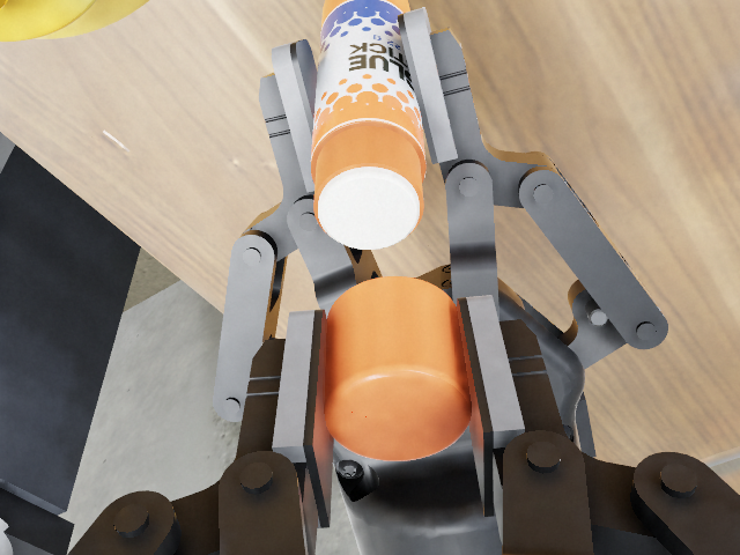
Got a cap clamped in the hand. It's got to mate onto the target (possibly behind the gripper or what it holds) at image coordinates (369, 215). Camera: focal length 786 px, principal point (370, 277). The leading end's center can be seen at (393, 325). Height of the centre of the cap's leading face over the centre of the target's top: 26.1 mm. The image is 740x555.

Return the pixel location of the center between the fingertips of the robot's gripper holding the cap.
(394, 358)

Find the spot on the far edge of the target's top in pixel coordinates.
(371, 252)

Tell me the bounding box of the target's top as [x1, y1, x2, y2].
[318, 174, 419, 252]

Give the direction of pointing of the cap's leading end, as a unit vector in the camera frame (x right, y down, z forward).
[-0.02, -0.66, 0.75]

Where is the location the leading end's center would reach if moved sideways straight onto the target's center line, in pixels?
(371, 300)

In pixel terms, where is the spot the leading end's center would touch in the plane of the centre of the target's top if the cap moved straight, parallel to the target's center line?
(388, 240)

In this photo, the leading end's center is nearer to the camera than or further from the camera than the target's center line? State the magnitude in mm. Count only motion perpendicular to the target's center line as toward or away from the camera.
further, 7.8 mm

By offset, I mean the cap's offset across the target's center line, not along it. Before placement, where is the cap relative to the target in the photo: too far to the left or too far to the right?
It's too far to the right.

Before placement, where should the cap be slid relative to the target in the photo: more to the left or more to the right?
It should be slid more to the left.

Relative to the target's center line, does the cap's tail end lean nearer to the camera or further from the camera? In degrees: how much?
nearer, 3°
